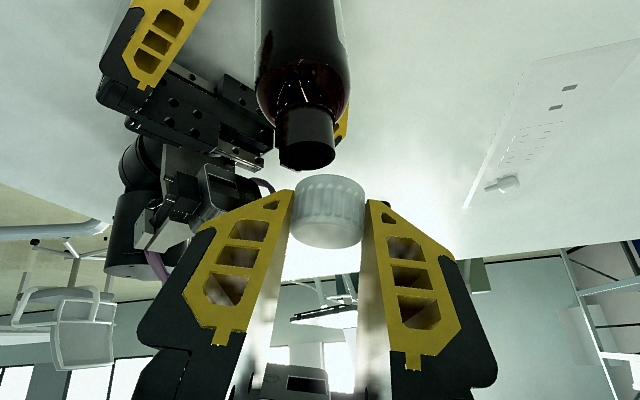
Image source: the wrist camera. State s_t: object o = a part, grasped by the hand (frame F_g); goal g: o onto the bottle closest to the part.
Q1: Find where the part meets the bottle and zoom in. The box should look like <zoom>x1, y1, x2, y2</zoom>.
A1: <zoom>240, 110, 400, 270</zoom>
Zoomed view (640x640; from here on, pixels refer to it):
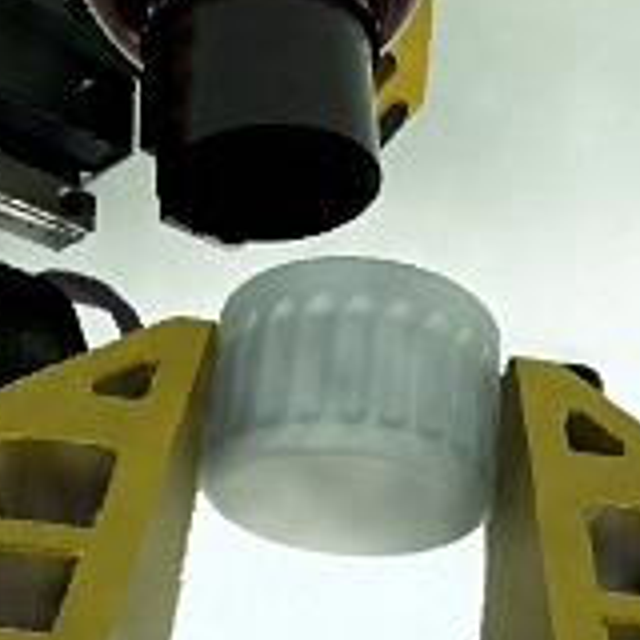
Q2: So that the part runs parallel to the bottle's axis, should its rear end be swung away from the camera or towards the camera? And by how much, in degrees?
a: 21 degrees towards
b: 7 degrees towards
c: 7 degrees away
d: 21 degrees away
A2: c
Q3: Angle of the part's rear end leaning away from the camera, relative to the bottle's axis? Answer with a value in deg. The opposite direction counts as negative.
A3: -7
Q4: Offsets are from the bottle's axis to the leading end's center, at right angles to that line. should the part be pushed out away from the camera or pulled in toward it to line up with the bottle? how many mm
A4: pushed out away from the camera, 2 mm
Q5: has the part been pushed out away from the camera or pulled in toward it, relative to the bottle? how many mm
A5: pulled in toward the camera, 2 mm
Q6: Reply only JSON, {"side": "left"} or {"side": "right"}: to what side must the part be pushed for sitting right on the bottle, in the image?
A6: {"side": "left"}
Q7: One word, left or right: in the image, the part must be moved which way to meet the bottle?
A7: left
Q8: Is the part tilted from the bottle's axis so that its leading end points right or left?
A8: right
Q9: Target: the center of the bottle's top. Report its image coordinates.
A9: (269, 188)
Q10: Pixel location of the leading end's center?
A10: (359, 336)
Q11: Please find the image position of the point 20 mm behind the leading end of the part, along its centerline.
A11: (344, 510)
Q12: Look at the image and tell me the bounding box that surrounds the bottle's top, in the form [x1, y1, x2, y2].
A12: [155, 122, 381, 243]
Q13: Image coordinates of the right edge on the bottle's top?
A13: (383, 179)
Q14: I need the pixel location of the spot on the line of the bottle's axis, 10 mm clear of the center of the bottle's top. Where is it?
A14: (274, 266)
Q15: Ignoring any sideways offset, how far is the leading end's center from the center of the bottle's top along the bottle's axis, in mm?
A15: 20 mm
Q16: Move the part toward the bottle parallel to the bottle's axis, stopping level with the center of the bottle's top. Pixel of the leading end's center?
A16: (344, 173)
